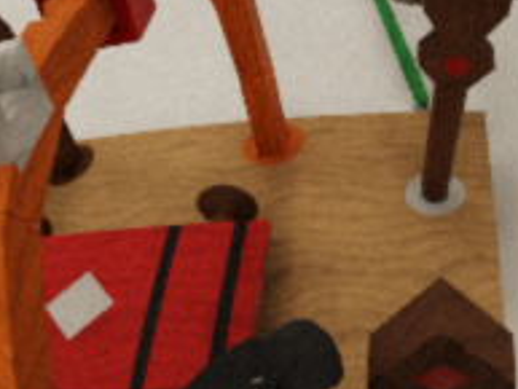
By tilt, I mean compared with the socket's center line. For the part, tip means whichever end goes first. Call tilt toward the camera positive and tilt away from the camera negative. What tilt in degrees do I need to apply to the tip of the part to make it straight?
+9.6°

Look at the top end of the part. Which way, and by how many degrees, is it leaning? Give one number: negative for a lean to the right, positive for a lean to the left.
-5.6°
